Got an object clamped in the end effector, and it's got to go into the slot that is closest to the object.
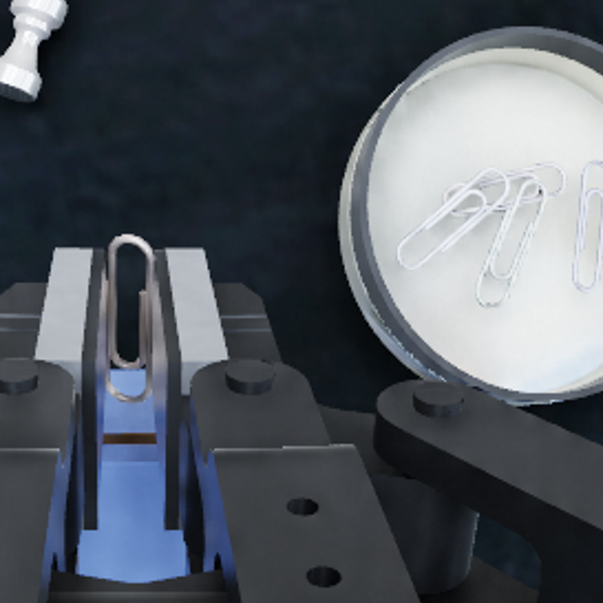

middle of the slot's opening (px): (130, 438)
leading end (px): (127, 402)
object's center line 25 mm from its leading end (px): (127, 256)
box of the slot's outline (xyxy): [97, 433, 163, 444]
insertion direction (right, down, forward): [-0.02, 0.97, 0.22]
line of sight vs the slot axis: 60.1°
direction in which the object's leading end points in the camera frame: [-0.02, 0.92, 0.38]
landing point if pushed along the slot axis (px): (127, 449)
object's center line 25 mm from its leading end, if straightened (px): (127, 243)
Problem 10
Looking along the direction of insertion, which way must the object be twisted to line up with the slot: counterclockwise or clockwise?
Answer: counterclockwise
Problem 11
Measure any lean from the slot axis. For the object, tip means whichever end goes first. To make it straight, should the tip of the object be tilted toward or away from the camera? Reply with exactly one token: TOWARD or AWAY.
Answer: TOWARD
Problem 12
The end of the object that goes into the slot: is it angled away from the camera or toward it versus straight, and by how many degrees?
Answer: Away from the camera, 9.6°
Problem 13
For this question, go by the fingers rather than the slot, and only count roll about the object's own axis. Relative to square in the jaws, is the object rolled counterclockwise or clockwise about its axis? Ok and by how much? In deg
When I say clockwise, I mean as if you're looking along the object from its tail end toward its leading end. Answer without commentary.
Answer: clockwise, 20.4°
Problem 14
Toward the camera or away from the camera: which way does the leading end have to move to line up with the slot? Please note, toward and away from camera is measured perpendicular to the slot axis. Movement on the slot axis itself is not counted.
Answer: away
